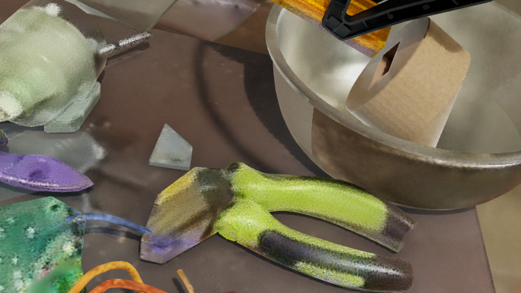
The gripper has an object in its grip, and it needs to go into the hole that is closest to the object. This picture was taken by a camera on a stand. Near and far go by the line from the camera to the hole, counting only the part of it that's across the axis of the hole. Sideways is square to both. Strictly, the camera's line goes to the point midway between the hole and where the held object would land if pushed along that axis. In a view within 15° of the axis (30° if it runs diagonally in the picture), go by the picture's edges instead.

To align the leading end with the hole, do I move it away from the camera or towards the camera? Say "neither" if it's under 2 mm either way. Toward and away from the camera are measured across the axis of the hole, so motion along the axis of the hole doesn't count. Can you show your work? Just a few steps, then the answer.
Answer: Leading end at (385, 38), hole at (385, 62)
Gap along the axis ≈ 7.5 mm
Pushed straight in, it lands at (396, 47)
Its miss has a component of 2.1 px away from the camera
Scale that way ≈ 0.49 px/mm
Offset = 2.1 / 0.49 = 4.3 mm
Answer: Towards
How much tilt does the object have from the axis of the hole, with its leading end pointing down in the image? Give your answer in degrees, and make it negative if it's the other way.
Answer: -8
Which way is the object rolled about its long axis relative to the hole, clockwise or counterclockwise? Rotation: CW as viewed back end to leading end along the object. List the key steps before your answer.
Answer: Across its leading end, its midline runs from (378, 54) to (392, 22)
Matched to the hole, that would run from (381, 51) to (389, 25)
So it's rolled about 14° clockwise
Answer: Clockwise
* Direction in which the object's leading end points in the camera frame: [0.86, 0.51, 0.11]
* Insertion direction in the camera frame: [0.77, 0.61, 0.19]
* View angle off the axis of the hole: 76 degrees
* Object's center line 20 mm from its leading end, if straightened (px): (355, 12)
